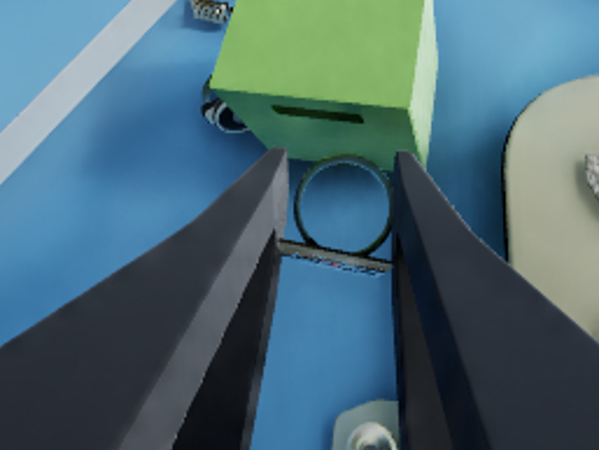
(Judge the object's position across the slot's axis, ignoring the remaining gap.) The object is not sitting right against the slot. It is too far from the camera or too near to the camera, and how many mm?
Too near to the camera, by 6.4 mm.
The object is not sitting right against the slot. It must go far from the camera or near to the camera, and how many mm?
Far from the camera, by 6.4 mm.
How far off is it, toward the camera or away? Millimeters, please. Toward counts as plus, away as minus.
+6.4 mm
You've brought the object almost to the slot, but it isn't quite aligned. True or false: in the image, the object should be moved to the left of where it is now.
True
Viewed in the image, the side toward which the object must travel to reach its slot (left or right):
Left
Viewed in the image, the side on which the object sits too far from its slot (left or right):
Right
